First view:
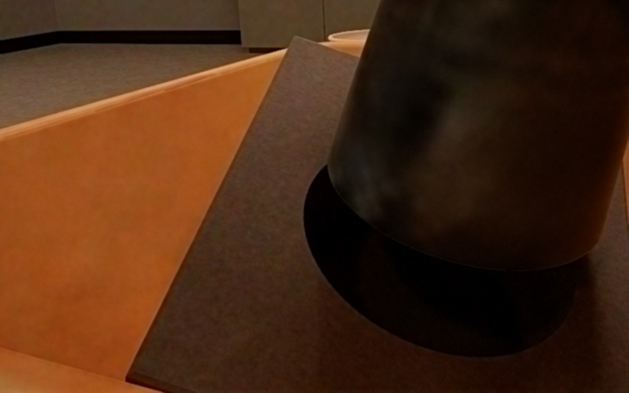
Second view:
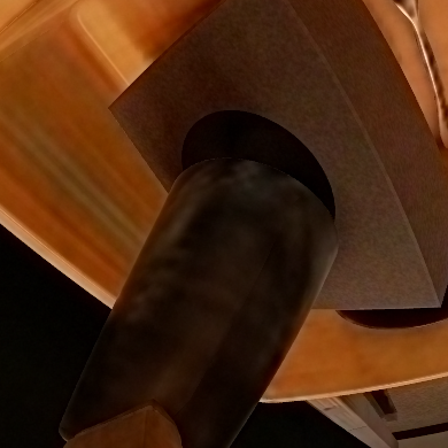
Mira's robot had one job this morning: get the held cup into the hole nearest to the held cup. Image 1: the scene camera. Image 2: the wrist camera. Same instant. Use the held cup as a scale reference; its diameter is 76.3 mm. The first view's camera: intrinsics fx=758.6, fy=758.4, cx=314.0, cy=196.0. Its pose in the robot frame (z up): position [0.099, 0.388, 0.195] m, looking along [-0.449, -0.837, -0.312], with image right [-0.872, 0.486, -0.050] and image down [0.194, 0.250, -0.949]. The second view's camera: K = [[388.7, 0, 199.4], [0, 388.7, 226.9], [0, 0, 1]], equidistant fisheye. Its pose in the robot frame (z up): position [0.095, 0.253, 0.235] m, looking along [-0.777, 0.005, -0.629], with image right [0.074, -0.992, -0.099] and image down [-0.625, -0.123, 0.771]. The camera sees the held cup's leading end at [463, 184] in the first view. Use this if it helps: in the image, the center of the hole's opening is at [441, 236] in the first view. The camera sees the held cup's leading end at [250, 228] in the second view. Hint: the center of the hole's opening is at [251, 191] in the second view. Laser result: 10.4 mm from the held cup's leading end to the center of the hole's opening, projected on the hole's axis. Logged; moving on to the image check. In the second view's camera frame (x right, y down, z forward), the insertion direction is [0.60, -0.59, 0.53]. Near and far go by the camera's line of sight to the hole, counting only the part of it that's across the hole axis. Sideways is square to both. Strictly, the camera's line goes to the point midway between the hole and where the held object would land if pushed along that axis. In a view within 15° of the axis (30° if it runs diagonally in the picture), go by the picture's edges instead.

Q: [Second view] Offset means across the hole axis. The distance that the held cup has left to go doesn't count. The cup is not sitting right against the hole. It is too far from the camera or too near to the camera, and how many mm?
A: Too far from the camera, by 5.7 mm.
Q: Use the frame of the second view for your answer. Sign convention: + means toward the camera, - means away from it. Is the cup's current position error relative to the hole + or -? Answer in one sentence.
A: The error is -.
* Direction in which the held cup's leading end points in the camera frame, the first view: [-0.14, 0.82, 0.55]
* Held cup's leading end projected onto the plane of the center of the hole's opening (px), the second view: [262, 214]
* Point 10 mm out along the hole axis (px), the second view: [238, 205]
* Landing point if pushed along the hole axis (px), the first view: [450, 209]
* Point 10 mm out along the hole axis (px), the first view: [453, 211]
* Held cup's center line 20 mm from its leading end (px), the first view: [482, 120]
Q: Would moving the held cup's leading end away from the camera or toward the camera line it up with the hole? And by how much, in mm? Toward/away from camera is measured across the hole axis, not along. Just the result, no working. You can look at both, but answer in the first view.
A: 11.6 mm toward
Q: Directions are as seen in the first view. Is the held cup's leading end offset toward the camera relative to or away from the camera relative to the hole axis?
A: Away
